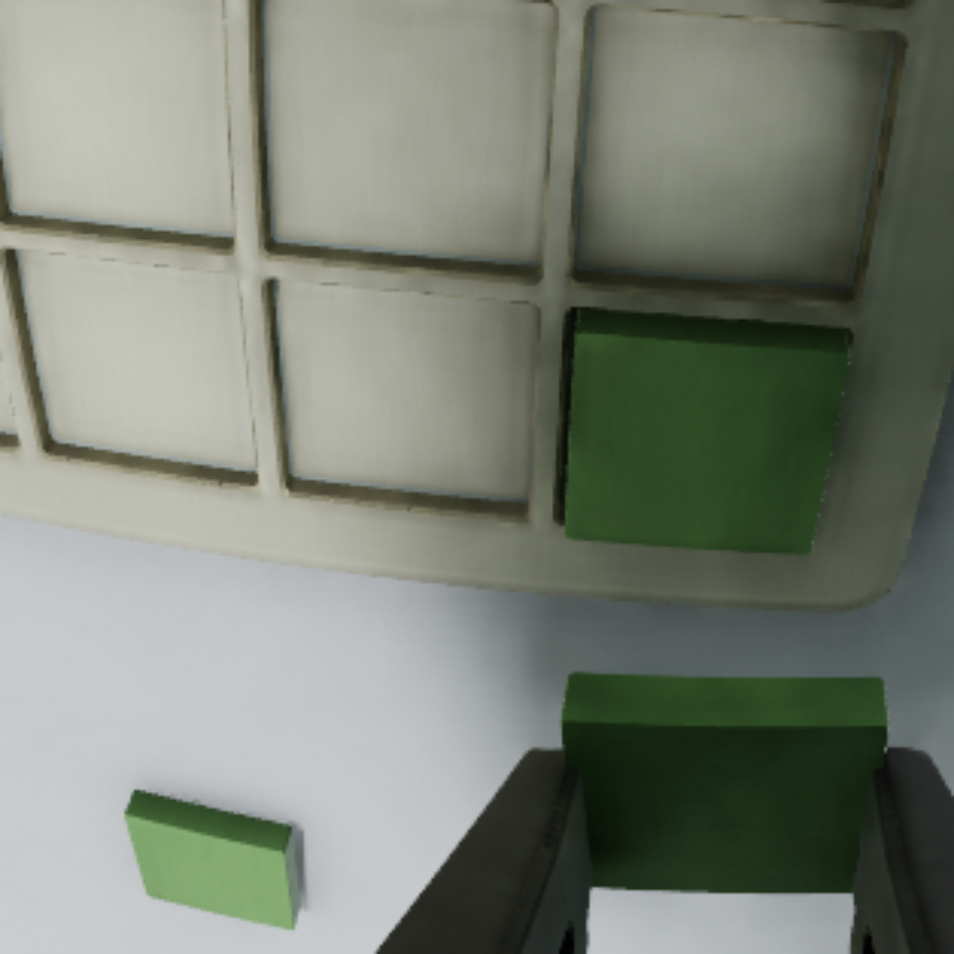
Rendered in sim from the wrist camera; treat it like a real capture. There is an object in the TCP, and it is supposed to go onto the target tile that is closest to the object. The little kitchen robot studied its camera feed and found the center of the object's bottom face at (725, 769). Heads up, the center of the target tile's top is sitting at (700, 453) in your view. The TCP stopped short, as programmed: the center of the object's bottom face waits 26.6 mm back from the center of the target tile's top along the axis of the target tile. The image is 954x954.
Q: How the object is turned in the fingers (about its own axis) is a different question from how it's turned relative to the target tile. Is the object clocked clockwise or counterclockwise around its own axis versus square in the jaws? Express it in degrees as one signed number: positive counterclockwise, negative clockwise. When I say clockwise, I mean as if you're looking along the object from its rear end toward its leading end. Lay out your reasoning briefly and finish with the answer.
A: Across its leading end, its midline runs from (578, 764) to (871, 769)
Square in the fingers, that would run from (578, 762) to (871, 770)
So it's rolled about 1° counterclockwise
So: 1

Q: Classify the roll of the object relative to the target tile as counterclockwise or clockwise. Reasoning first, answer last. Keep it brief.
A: Across its leading end, its midline runs from (578, 764) to (871, 769)
Matched to the target tile, that would run from (578, 754) to (869, 778)
So it's rolled about 6° counterclockwise
So: Counterclockwise

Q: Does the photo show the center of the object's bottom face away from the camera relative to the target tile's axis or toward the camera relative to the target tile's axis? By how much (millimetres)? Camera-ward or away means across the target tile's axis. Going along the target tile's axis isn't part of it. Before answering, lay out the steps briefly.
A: Leading end at (725, 769), target tile at (700, 453)
Gap along the axis ≈ 26.6 mm
Pushed straight on, it lands at (717, 564)
Its miss has a component of 111.3 px away from the camera
Scale that way ≈ 7.63 px/mm
Offset = 111.3 / 7.63 = 14.6 mm
So: 14.6 mm away

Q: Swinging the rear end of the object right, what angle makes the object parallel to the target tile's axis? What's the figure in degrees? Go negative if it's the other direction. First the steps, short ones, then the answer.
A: Leading end at (725, 769)
10 mm back along its center line: (721, 864)
If it were straight, that would be at (728, 864)
The difference has a component of 6.7 px left
At about 12.6 px/mm, that's 6.7 / 12.6 = 0.5 mm
Its rear end leans asin(0.5 / 10) = 3° that way, so its leading end points right
So: 3

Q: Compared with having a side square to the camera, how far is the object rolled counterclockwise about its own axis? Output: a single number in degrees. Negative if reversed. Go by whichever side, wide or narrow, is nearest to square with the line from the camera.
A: 1

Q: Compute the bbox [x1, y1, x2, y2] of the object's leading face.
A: [567, 670, 885, 847]

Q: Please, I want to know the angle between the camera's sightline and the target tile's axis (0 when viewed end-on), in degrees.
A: 38

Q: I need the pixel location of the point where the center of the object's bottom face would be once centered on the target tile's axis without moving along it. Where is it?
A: (705, 659)
